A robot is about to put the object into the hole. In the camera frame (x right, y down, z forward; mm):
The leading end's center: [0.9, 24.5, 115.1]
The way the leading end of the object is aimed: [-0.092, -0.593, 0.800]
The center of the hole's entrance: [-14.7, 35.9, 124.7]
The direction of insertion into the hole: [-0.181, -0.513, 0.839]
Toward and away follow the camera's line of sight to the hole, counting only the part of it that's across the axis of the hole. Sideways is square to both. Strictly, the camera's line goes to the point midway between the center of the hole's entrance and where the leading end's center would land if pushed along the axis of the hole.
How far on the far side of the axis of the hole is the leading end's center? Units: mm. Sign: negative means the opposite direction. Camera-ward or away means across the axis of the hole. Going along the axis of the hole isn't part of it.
-13.2

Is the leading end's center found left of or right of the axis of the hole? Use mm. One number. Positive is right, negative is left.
16.3

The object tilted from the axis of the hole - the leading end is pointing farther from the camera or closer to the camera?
Closer

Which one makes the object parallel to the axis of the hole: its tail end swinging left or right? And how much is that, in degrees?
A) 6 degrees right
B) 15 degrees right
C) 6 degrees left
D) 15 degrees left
A
